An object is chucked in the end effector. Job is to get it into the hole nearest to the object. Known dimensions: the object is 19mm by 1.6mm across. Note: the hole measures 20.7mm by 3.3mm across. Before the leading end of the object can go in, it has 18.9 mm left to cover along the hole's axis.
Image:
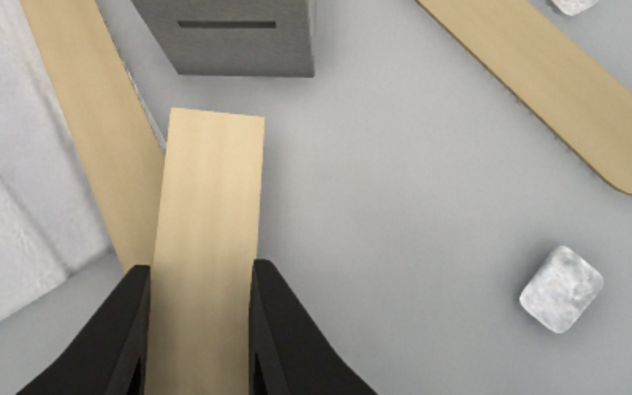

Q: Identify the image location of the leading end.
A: (217, 113)
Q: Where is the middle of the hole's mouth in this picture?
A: (226, 24)
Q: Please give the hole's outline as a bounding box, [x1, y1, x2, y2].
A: [177, 21, 276, 28]
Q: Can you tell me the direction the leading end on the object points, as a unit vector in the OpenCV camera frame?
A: [0.08, -0.94, 0.34]
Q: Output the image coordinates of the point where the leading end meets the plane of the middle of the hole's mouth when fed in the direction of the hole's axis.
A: (225, 28)
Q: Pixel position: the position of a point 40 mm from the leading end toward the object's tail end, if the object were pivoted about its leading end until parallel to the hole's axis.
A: (198, 325)
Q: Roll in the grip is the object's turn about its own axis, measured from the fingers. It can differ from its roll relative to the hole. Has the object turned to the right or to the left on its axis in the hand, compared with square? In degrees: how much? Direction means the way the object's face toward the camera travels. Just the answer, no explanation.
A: right, 4°
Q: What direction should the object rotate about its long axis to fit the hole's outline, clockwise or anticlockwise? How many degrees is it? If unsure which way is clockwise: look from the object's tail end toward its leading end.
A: anticlockwise, 15°
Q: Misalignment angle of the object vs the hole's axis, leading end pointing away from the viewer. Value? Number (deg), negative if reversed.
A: 0
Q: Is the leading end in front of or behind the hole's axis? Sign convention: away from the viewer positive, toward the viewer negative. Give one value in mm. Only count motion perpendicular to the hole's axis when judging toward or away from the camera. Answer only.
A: +1.7
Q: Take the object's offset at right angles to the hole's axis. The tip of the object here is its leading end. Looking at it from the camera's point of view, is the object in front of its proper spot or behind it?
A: behind
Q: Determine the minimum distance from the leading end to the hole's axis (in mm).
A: 1.7 mm
